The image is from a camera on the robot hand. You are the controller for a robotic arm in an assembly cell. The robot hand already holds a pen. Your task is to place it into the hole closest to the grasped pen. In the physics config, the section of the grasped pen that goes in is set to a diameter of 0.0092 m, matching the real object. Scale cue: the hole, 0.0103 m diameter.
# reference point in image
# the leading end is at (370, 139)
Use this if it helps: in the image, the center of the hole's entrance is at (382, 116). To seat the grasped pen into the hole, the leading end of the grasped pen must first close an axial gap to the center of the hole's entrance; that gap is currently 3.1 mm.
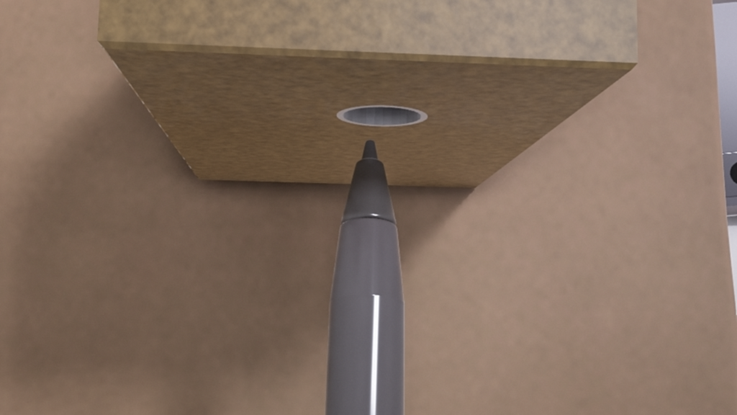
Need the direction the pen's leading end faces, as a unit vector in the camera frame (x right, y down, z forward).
[0.02, -0.94, 0.34]
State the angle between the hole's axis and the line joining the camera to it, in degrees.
77 degrees
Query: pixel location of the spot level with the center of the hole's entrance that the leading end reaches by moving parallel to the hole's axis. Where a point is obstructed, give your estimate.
(370, 116)
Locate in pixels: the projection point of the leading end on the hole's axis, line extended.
(381, 139)
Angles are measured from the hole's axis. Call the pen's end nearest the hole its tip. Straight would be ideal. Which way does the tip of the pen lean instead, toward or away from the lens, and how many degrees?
Away from the lens, 13°
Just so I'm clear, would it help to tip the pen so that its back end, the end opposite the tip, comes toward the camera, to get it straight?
No
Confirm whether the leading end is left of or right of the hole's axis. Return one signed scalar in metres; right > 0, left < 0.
-0.0015
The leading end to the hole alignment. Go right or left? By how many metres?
Right, 0.0015 m
